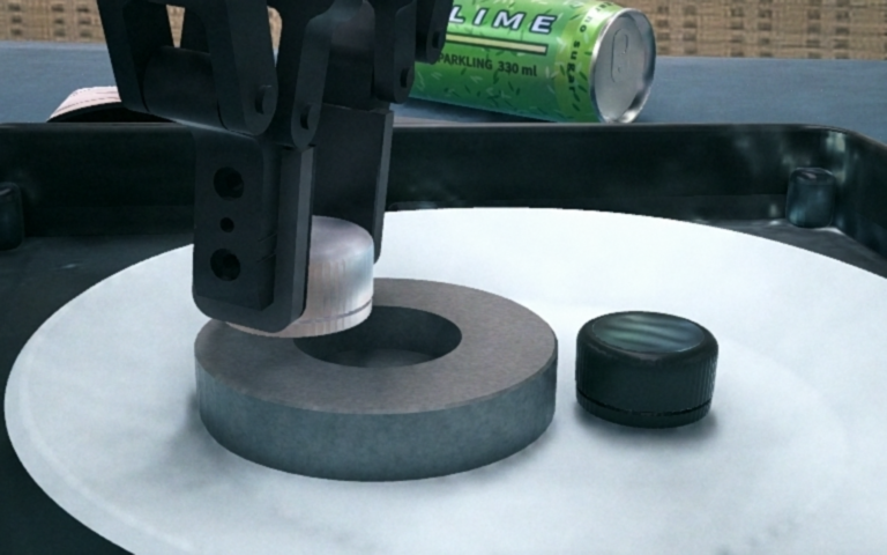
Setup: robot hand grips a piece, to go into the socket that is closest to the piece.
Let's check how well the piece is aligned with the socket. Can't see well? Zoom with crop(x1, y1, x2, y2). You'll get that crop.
crop(90, 55, 590, 555)
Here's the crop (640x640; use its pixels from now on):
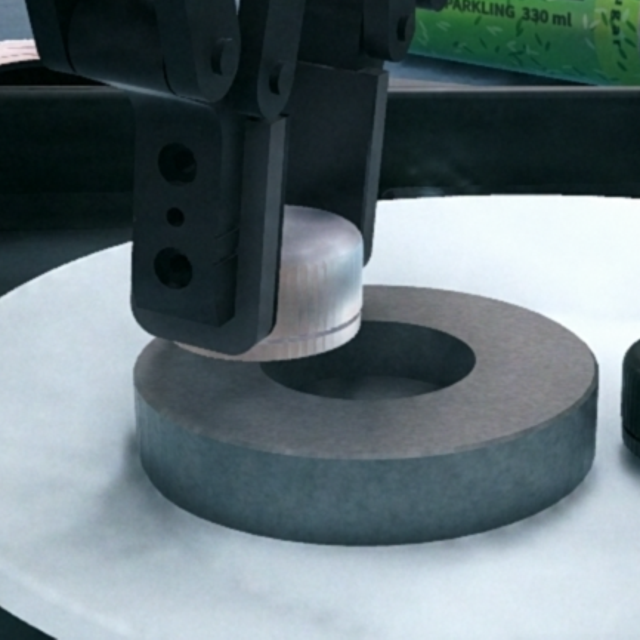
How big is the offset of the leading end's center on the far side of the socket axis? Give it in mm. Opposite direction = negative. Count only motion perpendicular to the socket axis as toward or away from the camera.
7.6
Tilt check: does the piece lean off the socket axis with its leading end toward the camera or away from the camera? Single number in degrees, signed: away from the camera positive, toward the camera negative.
0
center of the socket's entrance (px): (367, 357)
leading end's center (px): (264, 327)
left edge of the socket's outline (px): (259, 359)
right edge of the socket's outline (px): (475, 356)
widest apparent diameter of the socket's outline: 216 px
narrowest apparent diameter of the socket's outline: 79 px
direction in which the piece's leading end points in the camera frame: [-0.01, 0.95, 0.32]
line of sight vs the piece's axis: 70 deg
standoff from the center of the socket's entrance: 2.9 mm
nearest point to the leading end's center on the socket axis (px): (367, 341)
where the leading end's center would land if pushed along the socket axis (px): (264, 343)
